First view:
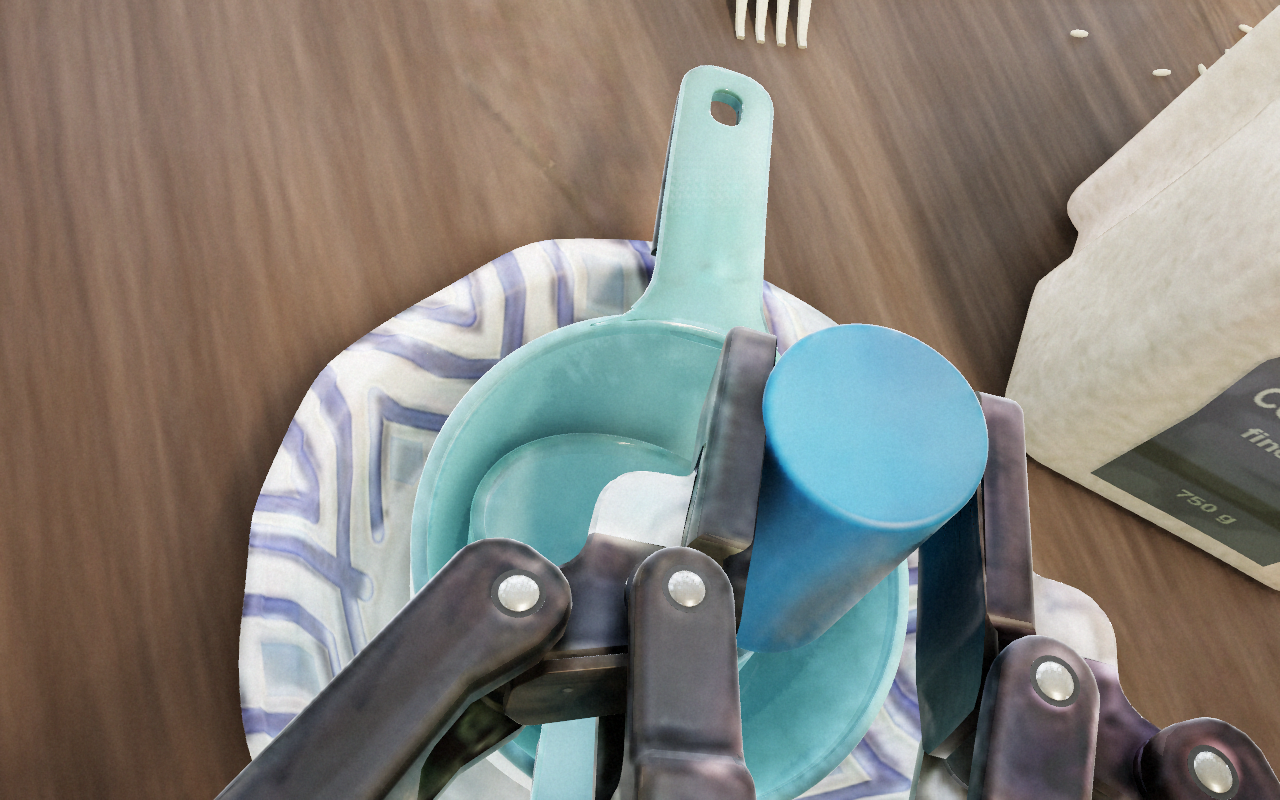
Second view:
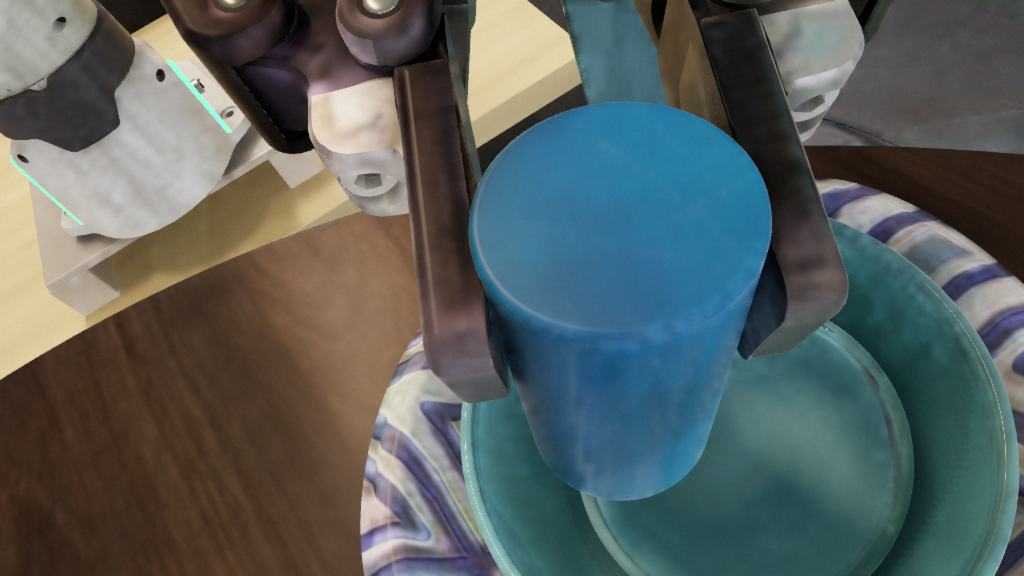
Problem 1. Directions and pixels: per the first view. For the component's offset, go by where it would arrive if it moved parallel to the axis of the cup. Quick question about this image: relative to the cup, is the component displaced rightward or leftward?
It's displaced rightward.
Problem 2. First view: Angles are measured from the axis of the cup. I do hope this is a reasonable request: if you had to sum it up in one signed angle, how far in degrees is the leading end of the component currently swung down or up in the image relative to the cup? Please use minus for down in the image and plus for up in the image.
-5°
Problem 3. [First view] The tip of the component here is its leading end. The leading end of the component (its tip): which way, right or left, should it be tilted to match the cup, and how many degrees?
Left, 5°
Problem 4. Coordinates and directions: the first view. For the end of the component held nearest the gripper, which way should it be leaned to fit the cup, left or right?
right
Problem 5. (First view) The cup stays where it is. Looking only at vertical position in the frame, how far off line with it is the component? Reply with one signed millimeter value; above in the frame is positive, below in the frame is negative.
-3.3 mm
